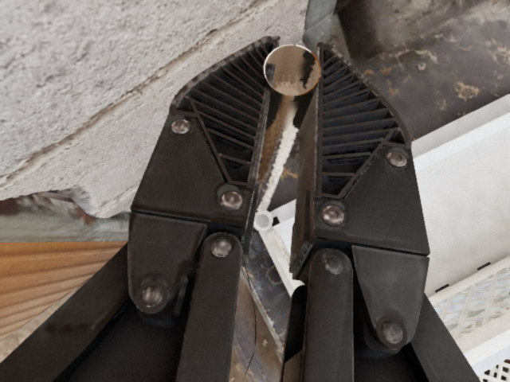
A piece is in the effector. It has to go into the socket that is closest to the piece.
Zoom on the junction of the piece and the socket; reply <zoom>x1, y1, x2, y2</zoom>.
<zoom>190, 140, 290, 240</zoom>
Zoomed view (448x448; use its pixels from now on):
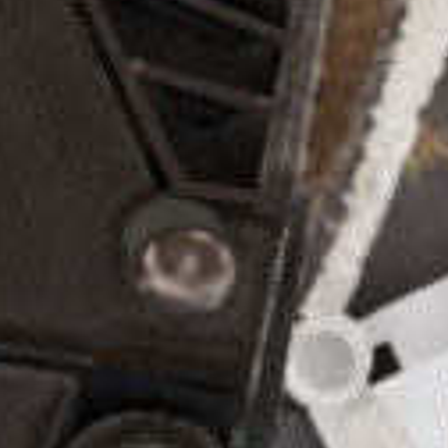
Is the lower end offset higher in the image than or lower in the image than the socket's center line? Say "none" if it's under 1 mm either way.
higher
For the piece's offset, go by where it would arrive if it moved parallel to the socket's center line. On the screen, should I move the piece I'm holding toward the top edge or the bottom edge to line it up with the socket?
bottom
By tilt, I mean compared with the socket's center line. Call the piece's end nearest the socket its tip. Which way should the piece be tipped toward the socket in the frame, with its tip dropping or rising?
rising
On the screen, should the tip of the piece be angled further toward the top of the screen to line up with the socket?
Yes
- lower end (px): (318, 283)
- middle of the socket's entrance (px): (327, 355)
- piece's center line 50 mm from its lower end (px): (328, 240)
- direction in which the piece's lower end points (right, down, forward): [-0.02, 0.19, 0.98]
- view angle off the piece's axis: 9 degrees
